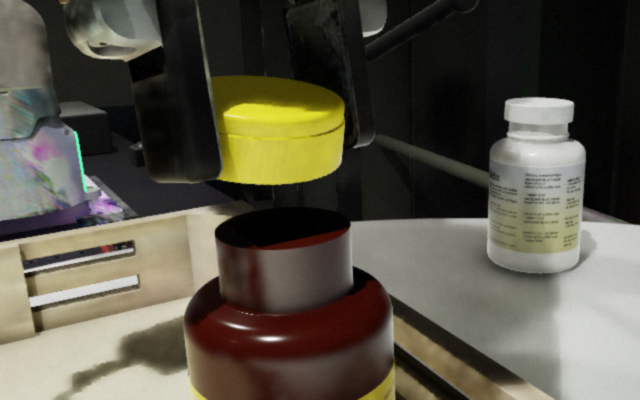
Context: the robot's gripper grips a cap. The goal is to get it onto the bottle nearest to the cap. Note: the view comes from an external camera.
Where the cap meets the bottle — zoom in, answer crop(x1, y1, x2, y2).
crop(100, 10, 390, 300)
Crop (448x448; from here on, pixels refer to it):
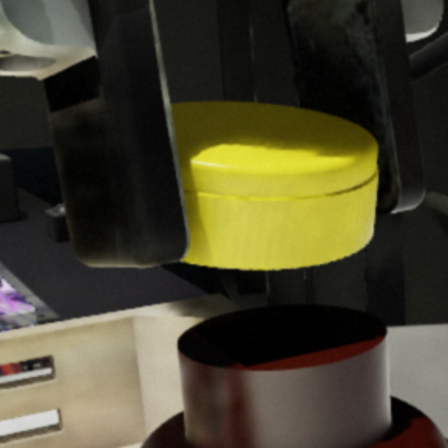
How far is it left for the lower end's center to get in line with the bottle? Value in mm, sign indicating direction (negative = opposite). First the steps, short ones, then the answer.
Lower end at [244, 221], bottle at [282, 334]
Gap along the axis ≈ 16.5 mm
Pushed straight on, it lands at [251, 323]
Its miss has a component of 29.9 px left
Scale that way ≈ 6.43 px/mm
Offset = 29.9 / 6.43 = 4.7 mm
Final answer: -4.7
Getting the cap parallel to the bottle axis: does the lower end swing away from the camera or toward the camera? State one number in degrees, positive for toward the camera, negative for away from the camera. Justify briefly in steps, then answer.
Lower end at [244, 221]
10 mm back along its center line: [246, 158]
If it were straight, that would be at [239, 156]
The difference has a component of 1.2 px toward the camera
At about 0.86 px/mm, that's 1.2 / 0.86 = 1.4 mm
Its tail end leans asin(1.4 / 10) = 8° that way, so its lower end points away from the camera
Final answer: +8
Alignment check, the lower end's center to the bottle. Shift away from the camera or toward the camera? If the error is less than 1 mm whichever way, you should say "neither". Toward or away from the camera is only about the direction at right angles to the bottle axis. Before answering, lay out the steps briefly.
Lower end at [244, 221], bottle at [282, 334]
Gap along the axis ≈ 16.5 mm
Pushed straight on, it lands at [251, 323]
Its miss has a component of 13.3 px away from the camera
Scale that way ≈ 1.92 px/mm
Offset = 13.3 / 1.92 = 6.9 mm
Final answer: Toward
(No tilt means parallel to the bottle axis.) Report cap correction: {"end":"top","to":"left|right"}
{"end":"top","to":"left"}
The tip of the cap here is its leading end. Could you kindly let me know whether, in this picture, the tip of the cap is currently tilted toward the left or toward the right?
The tip is tilted toward the left.
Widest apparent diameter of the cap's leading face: 262 px
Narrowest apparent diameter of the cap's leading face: 87 px
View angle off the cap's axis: 71°
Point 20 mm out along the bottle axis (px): [273, 205]
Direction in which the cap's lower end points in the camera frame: [-0.08, 0.92, 0.39]
